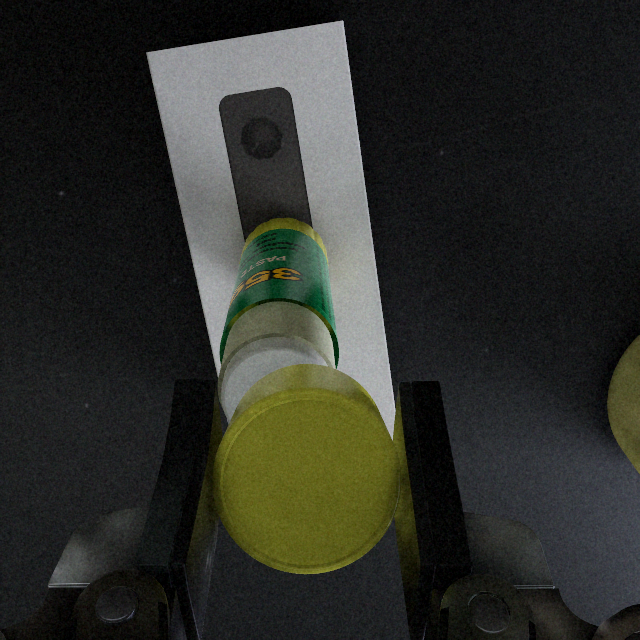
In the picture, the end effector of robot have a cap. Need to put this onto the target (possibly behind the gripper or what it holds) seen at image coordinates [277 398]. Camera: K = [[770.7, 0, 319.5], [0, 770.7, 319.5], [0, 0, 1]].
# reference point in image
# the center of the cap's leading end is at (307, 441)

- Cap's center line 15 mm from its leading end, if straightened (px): (308, 483)
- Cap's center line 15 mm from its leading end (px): (307, 460)
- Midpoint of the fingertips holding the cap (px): (308, 415)
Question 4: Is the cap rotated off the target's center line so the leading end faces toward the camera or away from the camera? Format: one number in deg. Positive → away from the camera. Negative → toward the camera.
17
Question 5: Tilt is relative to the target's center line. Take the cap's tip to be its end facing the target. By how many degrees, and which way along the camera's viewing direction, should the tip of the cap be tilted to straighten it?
17° toward the camera
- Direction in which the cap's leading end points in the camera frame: [-0.02, -0.07, 1.00]
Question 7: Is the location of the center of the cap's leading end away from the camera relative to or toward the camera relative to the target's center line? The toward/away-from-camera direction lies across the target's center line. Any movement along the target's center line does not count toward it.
Toward
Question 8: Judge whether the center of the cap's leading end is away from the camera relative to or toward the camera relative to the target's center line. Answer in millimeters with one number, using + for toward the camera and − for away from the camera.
1.2
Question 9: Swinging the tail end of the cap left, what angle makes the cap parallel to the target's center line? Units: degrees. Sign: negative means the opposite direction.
-1
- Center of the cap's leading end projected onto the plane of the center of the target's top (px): (305, 393)
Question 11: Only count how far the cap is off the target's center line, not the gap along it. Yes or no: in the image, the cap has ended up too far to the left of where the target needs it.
No
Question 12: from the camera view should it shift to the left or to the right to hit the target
to the left
